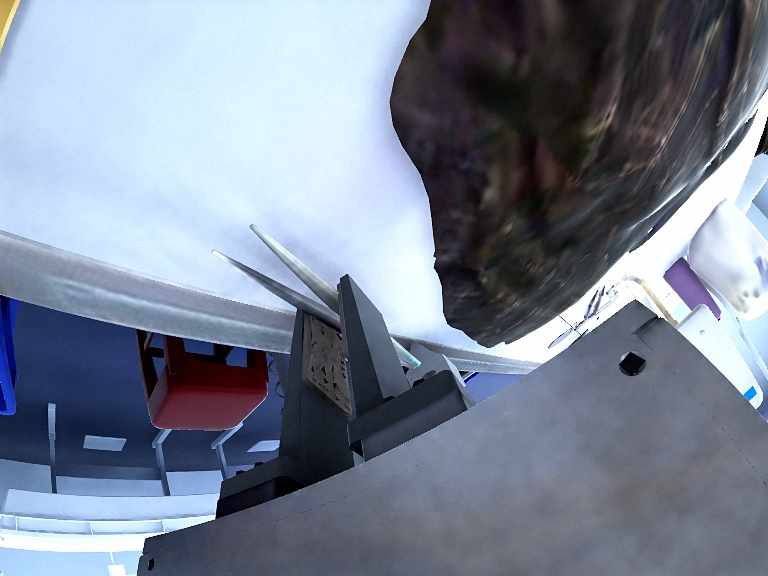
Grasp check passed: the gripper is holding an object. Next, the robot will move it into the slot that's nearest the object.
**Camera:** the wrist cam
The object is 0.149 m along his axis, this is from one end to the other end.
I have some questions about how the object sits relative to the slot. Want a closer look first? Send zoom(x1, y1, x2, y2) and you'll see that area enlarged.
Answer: zoom(360, 310, 460, 410)
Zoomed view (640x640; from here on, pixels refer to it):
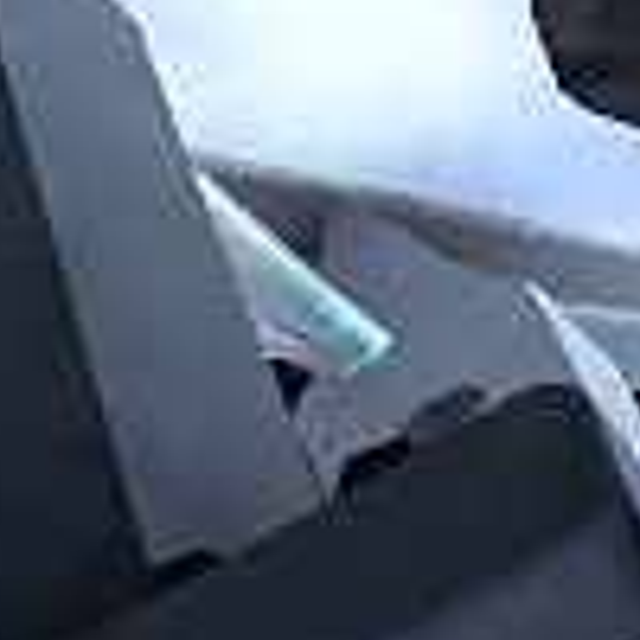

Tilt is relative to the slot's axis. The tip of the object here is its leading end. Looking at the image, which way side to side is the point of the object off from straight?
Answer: Right

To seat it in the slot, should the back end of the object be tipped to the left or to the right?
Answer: right

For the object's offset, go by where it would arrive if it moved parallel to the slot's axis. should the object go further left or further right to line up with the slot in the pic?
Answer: further right

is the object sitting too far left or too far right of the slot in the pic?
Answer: too far left

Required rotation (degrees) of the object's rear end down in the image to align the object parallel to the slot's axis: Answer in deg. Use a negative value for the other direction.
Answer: 2

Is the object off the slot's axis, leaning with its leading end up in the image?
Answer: no

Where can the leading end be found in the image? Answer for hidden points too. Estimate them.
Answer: (358, 360)

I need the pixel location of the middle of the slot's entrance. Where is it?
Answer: (440, 416)

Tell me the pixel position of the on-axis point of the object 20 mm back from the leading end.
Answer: (275, 305)

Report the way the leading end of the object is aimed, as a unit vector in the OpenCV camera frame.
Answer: [0.45, 0.43, 0.79]

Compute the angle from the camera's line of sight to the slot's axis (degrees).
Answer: 20°

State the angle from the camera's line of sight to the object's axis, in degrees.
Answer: 26°

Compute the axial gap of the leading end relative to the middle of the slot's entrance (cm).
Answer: 2.43 cm

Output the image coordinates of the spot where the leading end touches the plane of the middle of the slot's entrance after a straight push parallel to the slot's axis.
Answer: (429, 407)

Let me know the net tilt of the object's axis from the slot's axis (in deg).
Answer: 4°
